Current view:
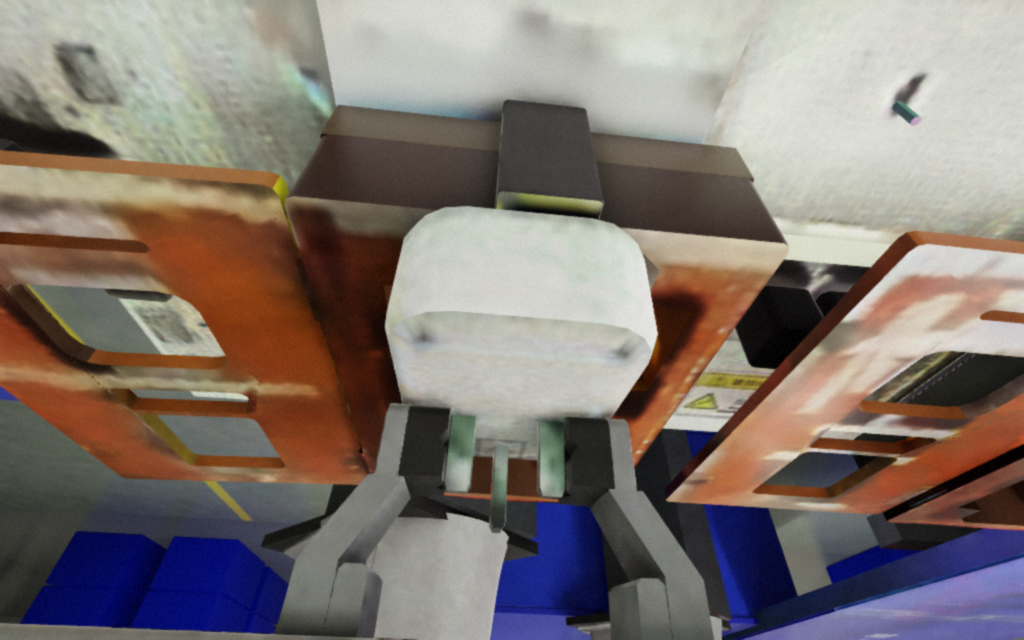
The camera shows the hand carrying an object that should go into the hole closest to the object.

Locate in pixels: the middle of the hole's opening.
[532, 345]
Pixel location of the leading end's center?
[513, 310]
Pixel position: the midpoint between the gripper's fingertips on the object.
[507, 415]
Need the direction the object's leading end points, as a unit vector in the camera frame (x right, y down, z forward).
[0.03, -0.82, 0.57]
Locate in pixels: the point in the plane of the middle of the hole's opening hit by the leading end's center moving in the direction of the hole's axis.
[513, 295]
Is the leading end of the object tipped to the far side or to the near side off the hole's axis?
near side
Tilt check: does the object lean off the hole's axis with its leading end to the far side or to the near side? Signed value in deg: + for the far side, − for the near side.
-6
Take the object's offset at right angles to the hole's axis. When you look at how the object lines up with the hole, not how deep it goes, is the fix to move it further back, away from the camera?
Yes
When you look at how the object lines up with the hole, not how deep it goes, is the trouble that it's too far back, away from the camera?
No
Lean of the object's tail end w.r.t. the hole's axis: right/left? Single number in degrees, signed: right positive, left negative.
-1
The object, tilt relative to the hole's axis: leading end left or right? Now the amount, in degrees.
right, 1°
